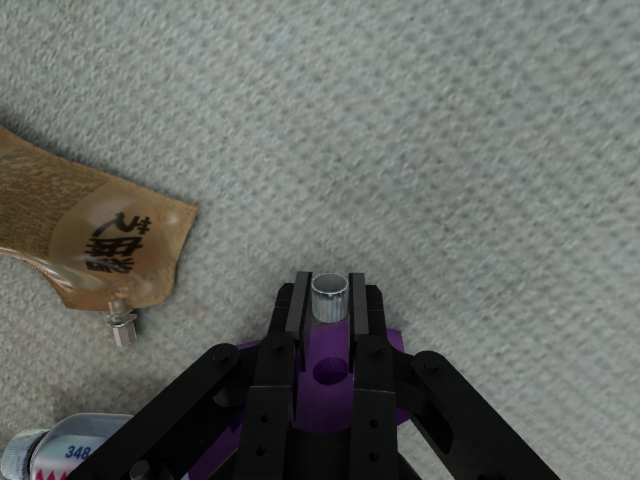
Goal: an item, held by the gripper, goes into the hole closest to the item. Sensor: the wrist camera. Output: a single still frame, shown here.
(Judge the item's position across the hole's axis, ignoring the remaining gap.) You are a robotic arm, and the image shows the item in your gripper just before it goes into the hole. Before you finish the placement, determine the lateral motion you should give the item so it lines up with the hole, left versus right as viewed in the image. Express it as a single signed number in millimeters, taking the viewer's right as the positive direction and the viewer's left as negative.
-5.5 mm

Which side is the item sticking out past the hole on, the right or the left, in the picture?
right

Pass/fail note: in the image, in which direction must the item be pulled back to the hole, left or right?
Left

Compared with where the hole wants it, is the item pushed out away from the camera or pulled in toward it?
Pushed out

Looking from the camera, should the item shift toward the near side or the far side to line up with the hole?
Near side

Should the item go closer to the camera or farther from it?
Closer

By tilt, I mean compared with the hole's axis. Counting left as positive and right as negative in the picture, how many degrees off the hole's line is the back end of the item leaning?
-10°
